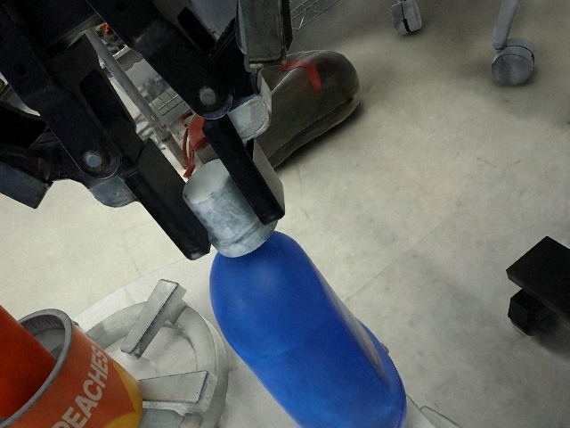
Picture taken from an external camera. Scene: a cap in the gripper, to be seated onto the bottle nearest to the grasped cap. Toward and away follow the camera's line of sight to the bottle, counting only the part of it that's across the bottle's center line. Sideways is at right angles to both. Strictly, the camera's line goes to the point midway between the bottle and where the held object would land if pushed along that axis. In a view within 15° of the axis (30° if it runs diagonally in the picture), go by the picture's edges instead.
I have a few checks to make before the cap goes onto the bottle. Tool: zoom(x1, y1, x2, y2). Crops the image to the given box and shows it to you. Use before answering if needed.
zoom(170, 110, 350, 290)
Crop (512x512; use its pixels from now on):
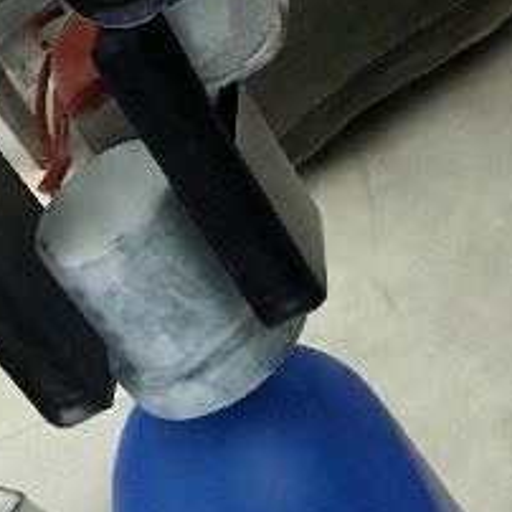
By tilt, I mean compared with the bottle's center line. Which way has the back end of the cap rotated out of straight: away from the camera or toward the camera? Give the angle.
Away from the camera, 2°
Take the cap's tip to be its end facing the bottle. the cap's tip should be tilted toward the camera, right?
no
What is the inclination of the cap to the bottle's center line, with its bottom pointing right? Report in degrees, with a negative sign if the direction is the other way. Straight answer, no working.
+4
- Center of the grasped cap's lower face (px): x=220, y=334
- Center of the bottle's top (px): x=190, y=406
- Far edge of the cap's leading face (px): x=183, y=288
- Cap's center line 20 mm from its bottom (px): x=125, y=224
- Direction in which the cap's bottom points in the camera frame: [0.49, 0.63, 0.60]
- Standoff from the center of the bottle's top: 5.8 mm
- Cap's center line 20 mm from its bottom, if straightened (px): x=136, y=220
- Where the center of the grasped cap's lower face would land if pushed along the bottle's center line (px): x=242, y=364
